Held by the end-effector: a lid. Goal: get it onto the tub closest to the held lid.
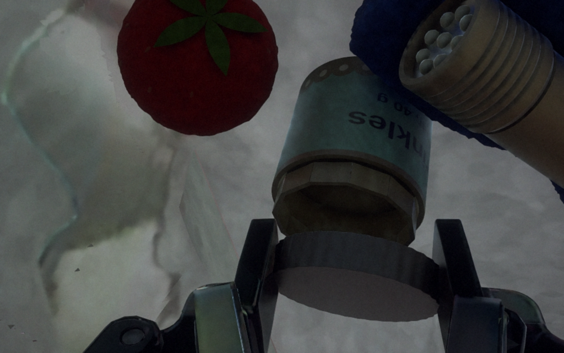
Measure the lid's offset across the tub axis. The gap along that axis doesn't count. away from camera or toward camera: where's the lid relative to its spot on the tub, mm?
away from camera, 4.6 mm
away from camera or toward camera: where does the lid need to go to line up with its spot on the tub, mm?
toward camera, 4.6 mm
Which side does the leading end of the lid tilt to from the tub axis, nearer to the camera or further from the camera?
nearer
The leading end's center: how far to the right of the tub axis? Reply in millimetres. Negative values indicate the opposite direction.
6.1
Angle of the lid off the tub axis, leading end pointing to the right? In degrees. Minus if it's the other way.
-1
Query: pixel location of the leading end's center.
(356, 264)
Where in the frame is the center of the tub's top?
(342, 226)
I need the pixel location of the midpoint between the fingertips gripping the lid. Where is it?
(354, 240)
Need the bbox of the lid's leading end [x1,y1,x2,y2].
[275, 230, 443, 291]
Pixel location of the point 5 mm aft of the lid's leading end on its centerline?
(354, 280)
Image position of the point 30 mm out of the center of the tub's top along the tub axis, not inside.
(324, 320)
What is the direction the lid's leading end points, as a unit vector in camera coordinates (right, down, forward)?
[0.20, -0.88, 0.44]
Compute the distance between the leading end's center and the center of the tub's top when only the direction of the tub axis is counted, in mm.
9.1
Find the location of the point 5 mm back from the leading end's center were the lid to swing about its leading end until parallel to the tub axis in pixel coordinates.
(354, 279)
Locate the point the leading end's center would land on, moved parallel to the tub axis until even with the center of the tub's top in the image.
(361, 238)
